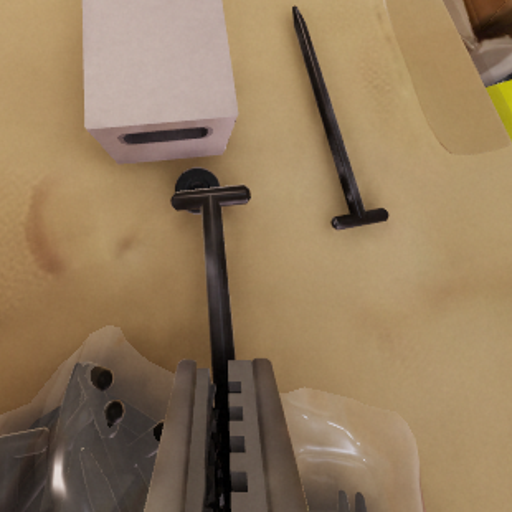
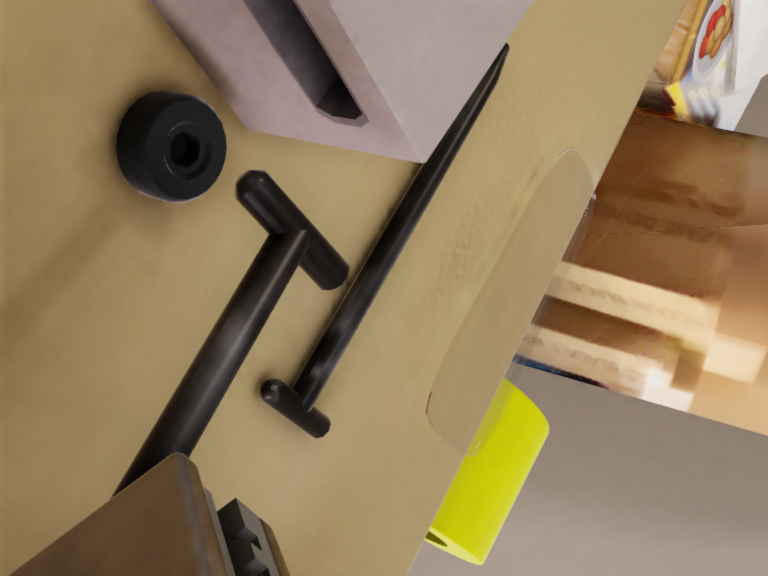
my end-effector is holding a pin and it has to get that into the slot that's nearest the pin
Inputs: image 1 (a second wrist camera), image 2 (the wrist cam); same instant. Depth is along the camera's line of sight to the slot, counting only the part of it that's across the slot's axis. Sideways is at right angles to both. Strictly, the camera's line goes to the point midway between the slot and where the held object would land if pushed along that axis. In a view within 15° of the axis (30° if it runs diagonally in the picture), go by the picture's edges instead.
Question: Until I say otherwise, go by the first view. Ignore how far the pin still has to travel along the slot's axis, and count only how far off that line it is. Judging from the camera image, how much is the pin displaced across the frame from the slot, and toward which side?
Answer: 10.1 mm toward the right

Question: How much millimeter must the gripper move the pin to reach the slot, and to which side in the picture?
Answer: 10.1 mm to the left

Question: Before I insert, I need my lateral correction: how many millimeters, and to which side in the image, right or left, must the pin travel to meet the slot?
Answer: 10.1 mm, left

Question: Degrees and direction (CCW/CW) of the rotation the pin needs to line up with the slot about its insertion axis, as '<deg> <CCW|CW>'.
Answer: 10 CW

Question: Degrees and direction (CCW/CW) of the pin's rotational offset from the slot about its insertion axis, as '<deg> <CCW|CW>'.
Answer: 10 CCW

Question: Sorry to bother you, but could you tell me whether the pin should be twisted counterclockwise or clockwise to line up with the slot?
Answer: Clockwise

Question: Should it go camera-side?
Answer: No.

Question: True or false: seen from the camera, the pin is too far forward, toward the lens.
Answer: True

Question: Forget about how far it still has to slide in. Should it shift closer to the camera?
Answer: No

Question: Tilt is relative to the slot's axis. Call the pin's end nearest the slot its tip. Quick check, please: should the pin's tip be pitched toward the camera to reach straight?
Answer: Yes

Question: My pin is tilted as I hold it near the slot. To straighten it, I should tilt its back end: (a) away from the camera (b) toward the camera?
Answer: a

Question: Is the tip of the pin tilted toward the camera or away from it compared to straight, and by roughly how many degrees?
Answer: Away from the camera, 10°

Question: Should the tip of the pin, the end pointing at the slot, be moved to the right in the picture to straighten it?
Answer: No

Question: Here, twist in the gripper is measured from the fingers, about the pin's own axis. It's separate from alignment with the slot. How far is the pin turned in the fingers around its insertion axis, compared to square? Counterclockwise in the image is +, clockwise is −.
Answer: 3°

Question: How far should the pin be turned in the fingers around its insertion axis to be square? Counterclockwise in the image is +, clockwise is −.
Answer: -3°
